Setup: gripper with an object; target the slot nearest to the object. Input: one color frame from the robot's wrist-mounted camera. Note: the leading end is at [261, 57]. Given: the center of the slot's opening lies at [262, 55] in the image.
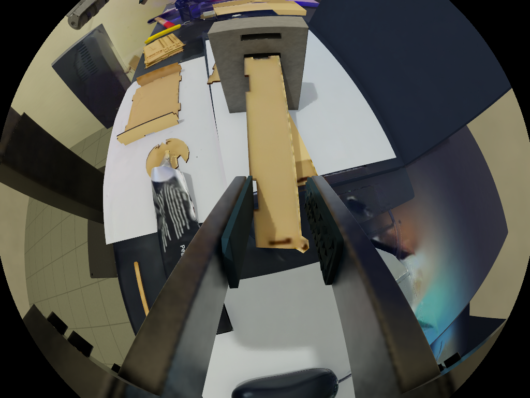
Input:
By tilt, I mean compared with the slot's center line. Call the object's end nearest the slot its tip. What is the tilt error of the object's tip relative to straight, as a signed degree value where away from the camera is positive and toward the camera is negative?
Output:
-13°

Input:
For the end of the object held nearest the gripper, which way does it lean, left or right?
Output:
right

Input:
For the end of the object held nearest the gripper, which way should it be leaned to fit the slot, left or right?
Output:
left

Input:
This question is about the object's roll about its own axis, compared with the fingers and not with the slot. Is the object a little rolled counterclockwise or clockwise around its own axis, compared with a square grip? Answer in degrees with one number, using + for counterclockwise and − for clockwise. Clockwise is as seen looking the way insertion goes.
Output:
-2

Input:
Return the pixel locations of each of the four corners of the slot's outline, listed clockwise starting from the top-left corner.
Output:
[242, 54], [281, 52], [281, 58], [243, 59]

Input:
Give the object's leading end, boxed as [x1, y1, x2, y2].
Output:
[244, 55, 278, 59]

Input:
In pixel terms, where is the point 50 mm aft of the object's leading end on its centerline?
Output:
[266, 111]

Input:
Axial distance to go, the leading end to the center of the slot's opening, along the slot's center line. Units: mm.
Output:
1.5 mm

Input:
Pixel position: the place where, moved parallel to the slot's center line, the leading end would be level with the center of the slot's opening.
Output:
[261, 56]

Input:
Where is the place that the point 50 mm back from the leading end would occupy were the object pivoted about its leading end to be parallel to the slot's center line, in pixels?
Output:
[263, 99]

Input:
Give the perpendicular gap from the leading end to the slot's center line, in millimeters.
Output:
0.5 mm
